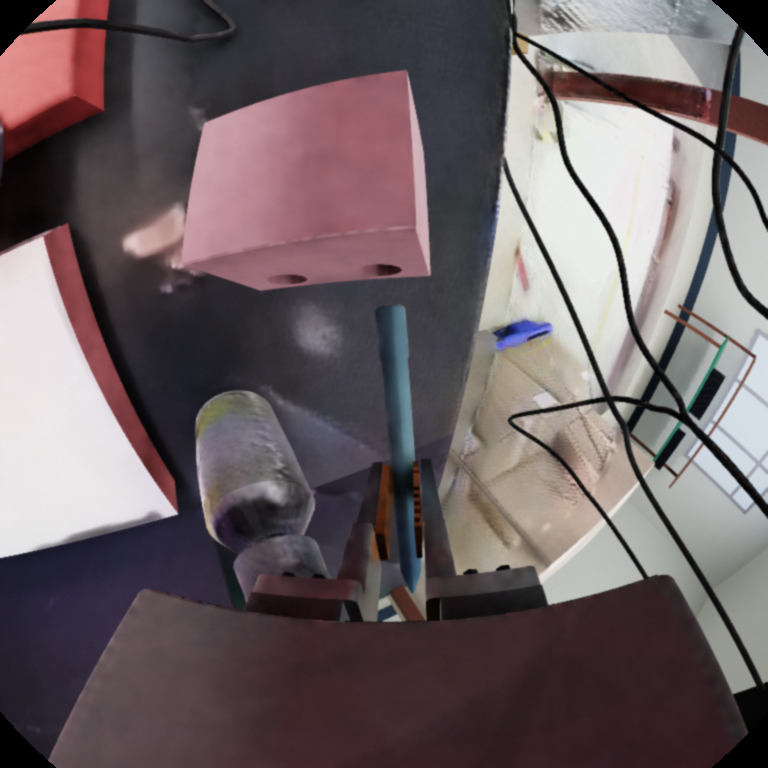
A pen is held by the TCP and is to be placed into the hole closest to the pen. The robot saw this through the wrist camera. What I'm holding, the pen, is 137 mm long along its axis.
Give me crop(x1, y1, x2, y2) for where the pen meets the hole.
crop(300, 230, 480, 410)
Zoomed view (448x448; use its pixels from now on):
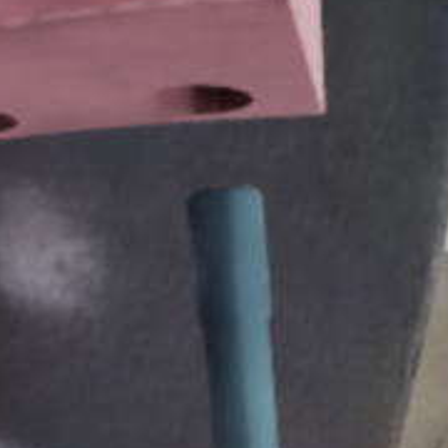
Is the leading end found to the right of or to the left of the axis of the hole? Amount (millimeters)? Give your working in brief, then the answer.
Leading end at (222, 187), hole at (196, 100)
Gap along the axis ≈ 10.8 mm
Pushed straight in, it lands at (221, 116)
Its miss has a component of 24.4 px to the right
Scale that way ≈ 7.03 px/mm
Offset = 24.4 / 7.03 = 3.5 mm
So: 3.5 mm right
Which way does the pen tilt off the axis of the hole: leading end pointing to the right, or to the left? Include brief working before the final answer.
Leading end at (222, 187)
30 mm back along its center line: (240, 387)
If it were straight, that would be at (226, 392)
The difference has a component of 14.7 px to the right
At about 6.74 px/mm, that's 14.7 / 6.74 = 2.2 mm
Its tail end leans asin(2.2 / 30) = 4° that way, so its leading end points to the left
So: left
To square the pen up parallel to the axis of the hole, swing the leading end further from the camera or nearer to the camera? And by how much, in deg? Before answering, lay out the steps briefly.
If it were straight, the pen would be seen about 81° from end-on
It's seen about 90° from end-on
Its tail end leans 90 - 81 = 9° further from the camera, so its leading end points nearer to the camera
So: 9° further
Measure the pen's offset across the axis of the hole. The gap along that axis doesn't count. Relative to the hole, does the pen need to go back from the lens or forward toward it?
Forward toward the lens, 9.0 mm.
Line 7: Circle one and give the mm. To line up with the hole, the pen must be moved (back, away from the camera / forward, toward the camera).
Forward, toward the camera, 9.0 mm
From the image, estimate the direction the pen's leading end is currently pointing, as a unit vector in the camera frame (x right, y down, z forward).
[-0.09, -0.97, -0.21]
